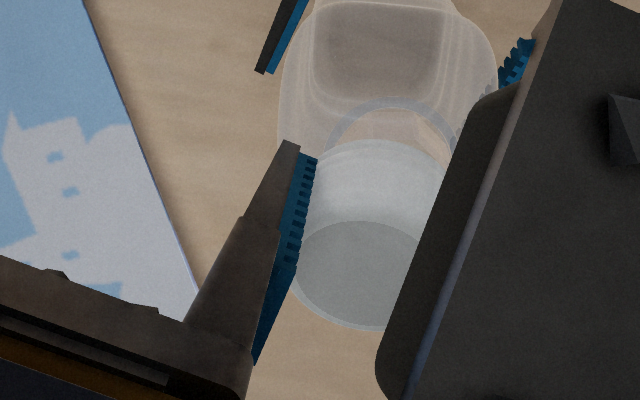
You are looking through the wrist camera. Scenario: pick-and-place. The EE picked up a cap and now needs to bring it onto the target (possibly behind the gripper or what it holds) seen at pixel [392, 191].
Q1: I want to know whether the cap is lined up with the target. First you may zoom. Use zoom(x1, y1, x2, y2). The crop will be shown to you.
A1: zoom(290, 30, 560, 300)
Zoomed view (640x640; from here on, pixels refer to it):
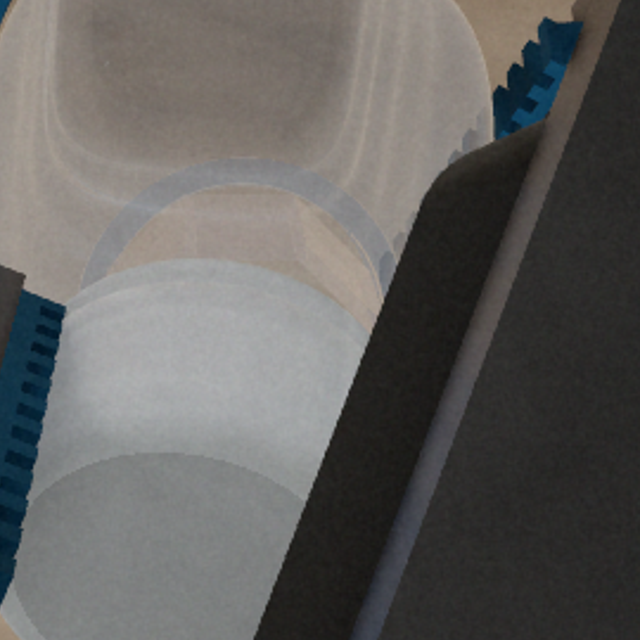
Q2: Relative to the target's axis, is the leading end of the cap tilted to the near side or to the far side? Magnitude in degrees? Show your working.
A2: Leading end at [212, 404]
20 mm back along its center line: [182, 568]
If it were straight, that would be at [217, 501]
The difference has a component of 70.4 px to the far side
At about 12.09 px/mm, that's 70.4 / 12.09 = 5.8 mm
Its tail end leans asin(5.8 / 20) = 17° that way, so its leading end points to the near side
Answer: 17 deg to the near side
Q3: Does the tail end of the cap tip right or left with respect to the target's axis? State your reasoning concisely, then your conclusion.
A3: Leading end at [212, 404]
20 mm back along its center line: [182, 568]
If it were straight, that would be at [217, 501]
The difference has a component of 41.2 px left
At about 13.35 px/mm, that's 41.2 / 13.35 = 3.1 mm
Its tail end leans asin(3.1 / 20) = 9° that way, so its leading end points right
Answer: left
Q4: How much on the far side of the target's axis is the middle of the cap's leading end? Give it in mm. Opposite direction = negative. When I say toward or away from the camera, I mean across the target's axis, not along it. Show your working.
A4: Leading end at [212, 404], target at [243, 382]
Gap along the axis ≈ 10.5 mm
Pushed straight on, it lands at [209, 361]
Its miss has a component of 23.7 px to the near side
Scale that way ≈ 10.43 px/mm
Offset = 23.7 / 10.43 = 2.3 mm
Answer: -2.3
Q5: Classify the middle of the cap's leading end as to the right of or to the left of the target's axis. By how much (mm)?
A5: 2.8 mm left
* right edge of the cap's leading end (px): [402, 407]
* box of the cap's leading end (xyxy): [28, 248, 402, 541]
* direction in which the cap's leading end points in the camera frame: [0.17, -0.62, 0.76]
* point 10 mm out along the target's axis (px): [247, 424]
